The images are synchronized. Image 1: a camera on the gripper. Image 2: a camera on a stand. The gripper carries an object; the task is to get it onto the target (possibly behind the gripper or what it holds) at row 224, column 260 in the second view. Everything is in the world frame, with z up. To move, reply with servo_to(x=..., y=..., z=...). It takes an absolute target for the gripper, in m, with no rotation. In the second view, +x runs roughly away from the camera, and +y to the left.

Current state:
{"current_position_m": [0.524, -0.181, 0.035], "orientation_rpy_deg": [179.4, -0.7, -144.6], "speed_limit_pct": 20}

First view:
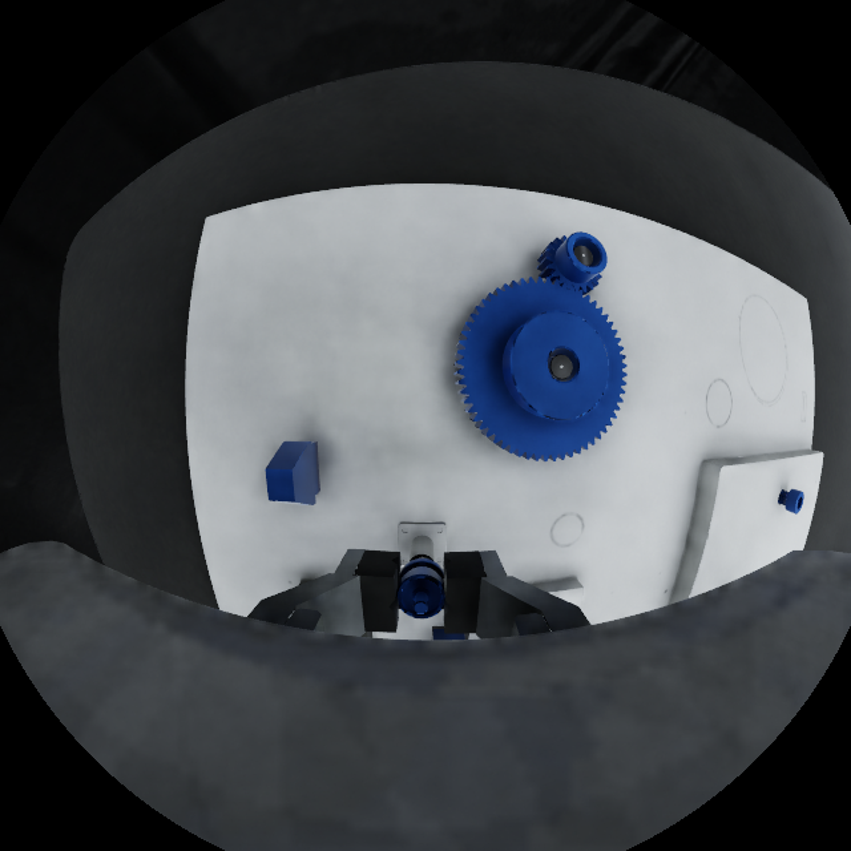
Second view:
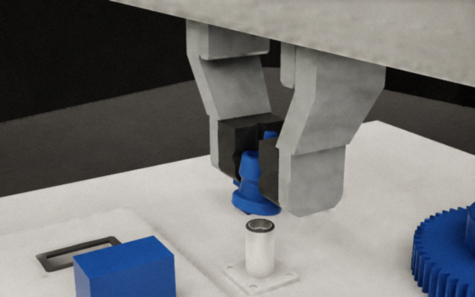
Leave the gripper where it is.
servo_to(x=0.524, y=-0.181, z=0.035)
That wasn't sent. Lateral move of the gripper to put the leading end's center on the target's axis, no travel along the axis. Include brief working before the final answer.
Now at [0.524, -0.181, 0.035]
Move by [0.001, -0.001, 0.000]
x: 0.524 + 0.001 = 0.525
y: -0.181 - 0.001 = -0.182
z: 0.035 + 0.000 = 0.035
Final answer: servo_to(x=0.525, y=-0.182, z=0.035)
